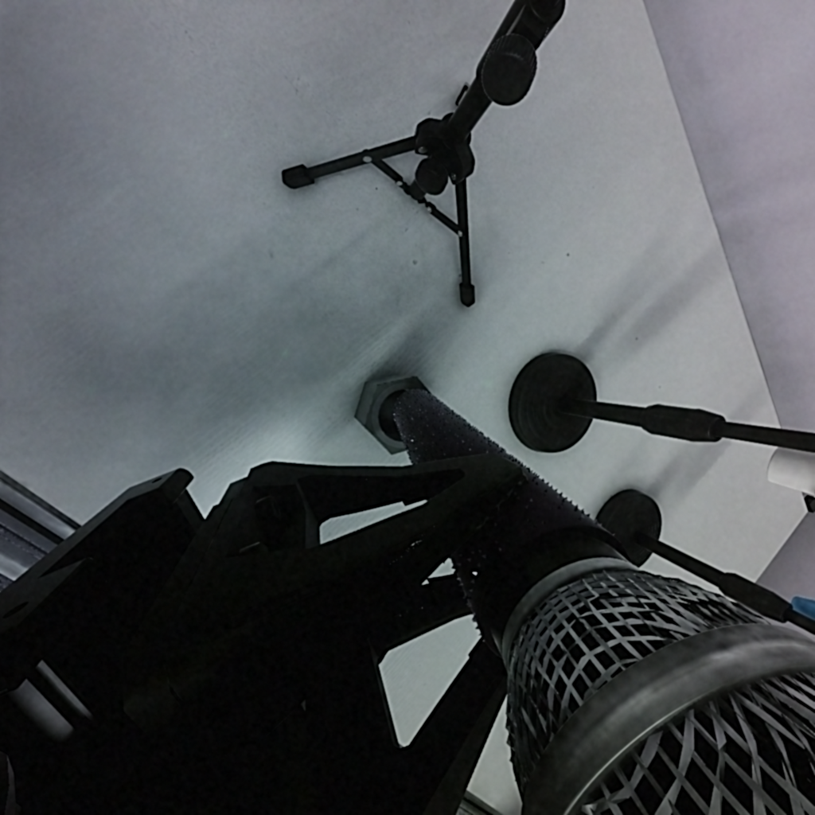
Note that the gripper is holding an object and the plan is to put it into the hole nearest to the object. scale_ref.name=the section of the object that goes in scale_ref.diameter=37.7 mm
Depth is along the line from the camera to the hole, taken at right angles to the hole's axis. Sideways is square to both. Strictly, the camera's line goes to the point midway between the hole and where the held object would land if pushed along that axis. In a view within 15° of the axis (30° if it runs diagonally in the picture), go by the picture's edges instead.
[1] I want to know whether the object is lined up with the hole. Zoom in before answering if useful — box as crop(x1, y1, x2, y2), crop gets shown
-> crop(280, 330, 500, 550)
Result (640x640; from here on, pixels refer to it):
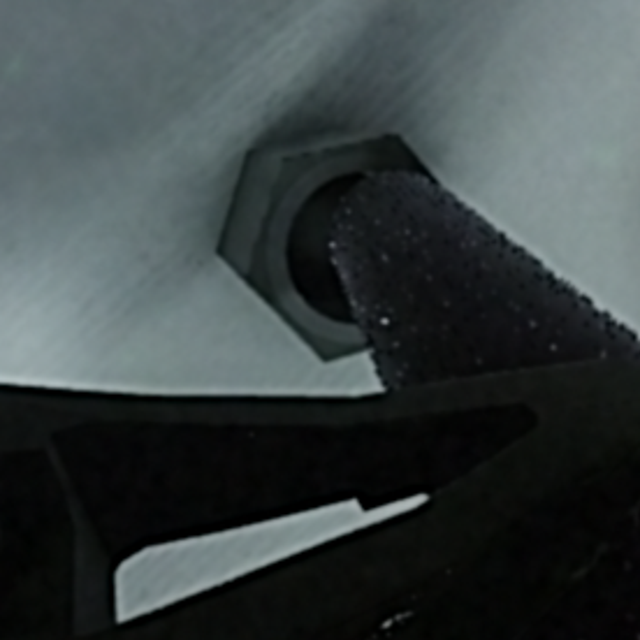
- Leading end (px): (393, 233)
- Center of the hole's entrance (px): (361, 248)
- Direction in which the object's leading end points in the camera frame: [-0.16, -0.24, 0.96]
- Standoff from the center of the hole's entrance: 3.3 mm
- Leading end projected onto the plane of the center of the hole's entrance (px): (389, 231)
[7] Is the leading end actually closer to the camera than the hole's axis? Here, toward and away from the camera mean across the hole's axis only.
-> No
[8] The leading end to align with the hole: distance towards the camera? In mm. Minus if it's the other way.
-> 5.5
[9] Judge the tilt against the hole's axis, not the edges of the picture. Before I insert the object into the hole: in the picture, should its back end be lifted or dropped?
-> Lifted
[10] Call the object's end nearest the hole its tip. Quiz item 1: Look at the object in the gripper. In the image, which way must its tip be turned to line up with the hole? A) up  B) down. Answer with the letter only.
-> B
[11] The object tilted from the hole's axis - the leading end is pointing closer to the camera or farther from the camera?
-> Farther
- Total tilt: 11 degrees
